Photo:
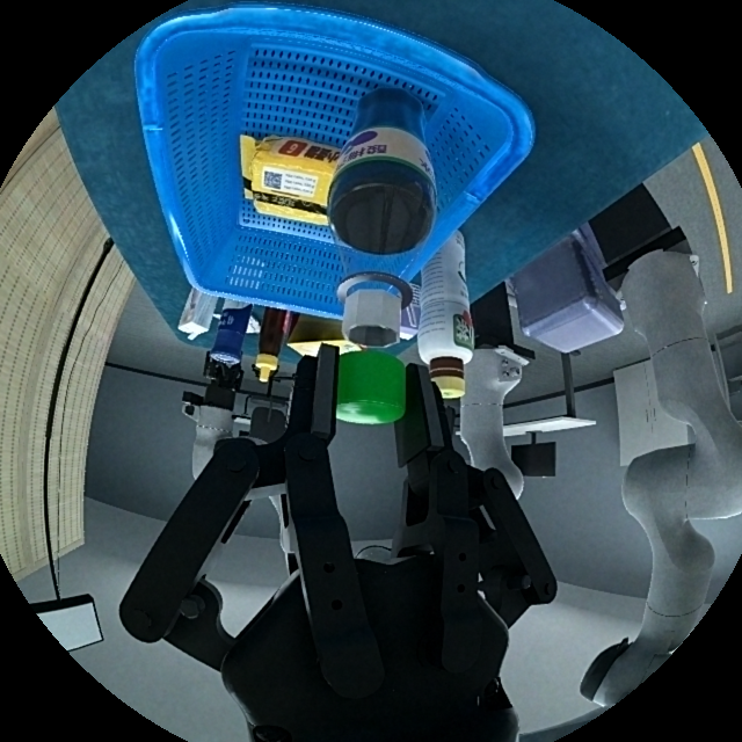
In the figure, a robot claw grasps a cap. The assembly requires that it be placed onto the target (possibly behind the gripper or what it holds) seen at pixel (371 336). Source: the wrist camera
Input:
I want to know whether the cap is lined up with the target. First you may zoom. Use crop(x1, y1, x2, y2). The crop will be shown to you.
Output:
crop(300, 300, 460, 460)
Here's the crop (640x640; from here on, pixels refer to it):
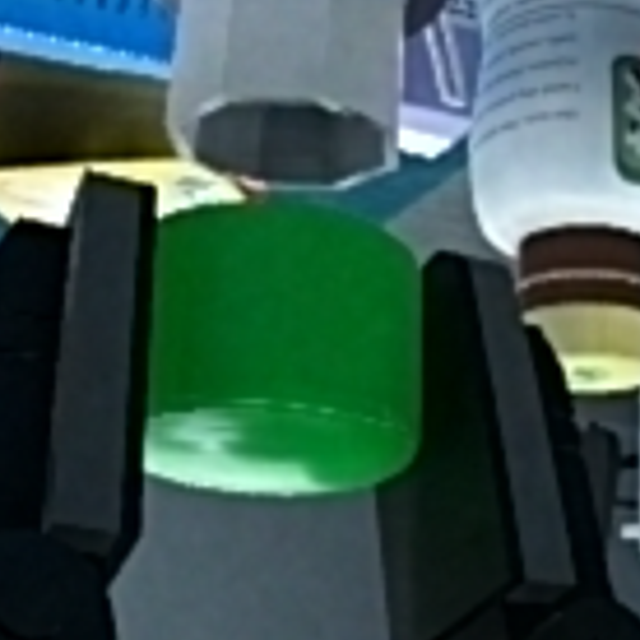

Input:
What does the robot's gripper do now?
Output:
Swing the cap's rear end 9 deg further from the camera, pivoting on its leading end. Shift the cap 1.7 mm nearer to the camera. Then guide it straight on.
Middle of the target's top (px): [284, 146]
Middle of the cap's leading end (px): [269, 275]
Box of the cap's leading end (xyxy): [119, 199, 420, 335]
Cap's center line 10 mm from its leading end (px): [263, 367]
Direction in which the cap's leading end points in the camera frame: [0.05, -0.90, 0.43]
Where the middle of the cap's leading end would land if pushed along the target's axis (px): [279, 152]
